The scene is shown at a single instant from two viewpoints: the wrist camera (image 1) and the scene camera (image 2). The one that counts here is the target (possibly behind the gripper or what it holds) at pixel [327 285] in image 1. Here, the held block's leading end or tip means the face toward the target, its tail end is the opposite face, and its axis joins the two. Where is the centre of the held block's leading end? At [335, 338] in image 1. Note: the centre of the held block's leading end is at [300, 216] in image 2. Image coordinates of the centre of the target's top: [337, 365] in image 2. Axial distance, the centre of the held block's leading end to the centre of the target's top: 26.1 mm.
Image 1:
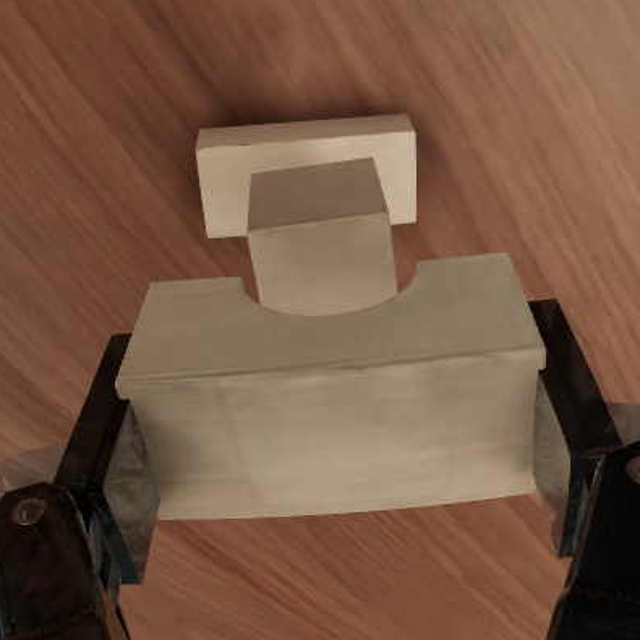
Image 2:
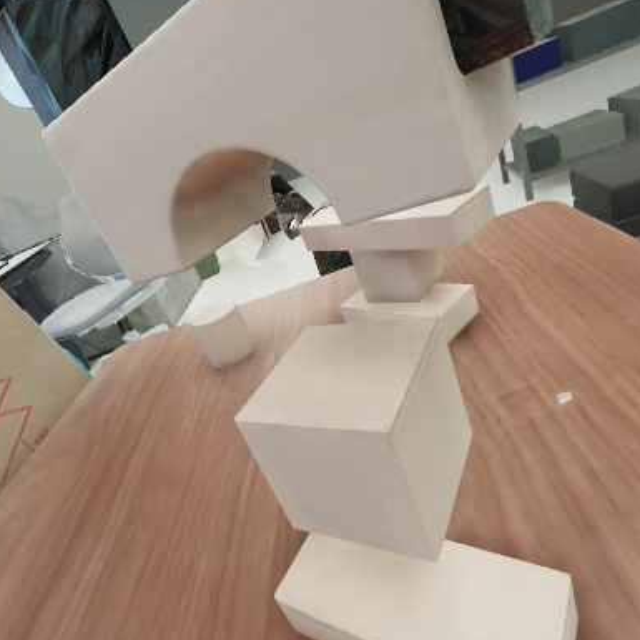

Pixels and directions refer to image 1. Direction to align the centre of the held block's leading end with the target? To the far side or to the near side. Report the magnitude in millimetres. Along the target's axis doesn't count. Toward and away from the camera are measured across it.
Far side, 5.1 mm
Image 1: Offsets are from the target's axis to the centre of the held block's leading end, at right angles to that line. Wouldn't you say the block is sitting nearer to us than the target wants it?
Yes
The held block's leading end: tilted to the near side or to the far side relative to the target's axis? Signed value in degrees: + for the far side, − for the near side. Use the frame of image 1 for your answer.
1.4
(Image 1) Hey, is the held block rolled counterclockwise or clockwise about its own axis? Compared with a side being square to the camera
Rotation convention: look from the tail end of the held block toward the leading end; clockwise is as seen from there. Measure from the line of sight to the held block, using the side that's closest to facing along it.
Counterclockwise
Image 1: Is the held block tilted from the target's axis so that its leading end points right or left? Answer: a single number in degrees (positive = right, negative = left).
3.2
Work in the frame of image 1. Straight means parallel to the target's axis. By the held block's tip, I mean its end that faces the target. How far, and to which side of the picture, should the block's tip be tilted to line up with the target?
3.2° to the left
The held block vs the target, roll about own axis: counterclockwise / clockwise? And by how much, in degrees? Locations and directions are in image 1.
Clockwise, 1.7 deg
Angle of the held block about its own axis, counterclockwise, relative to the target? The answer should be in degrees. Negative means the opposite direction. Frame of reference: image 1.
-1.7
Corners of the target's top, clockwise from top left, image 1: [244, 231], [390, 211], [403, 333], [268, 352]
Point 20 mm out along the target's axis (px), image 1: [333, 341]
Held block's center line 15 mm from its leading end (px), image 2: [261, 123]
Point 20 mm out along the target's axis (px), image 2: [297, 265]
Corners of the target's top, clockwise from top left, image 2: [305, 324], [441, 313], [389, 431], [229, 419]
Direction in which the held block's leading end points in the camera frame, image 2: [0.41, 0.84, 0.35]
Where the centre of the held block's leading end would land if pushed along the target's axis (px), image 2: [351, 348]
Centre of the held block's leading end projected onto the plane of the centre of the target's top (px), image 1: [326, 264]
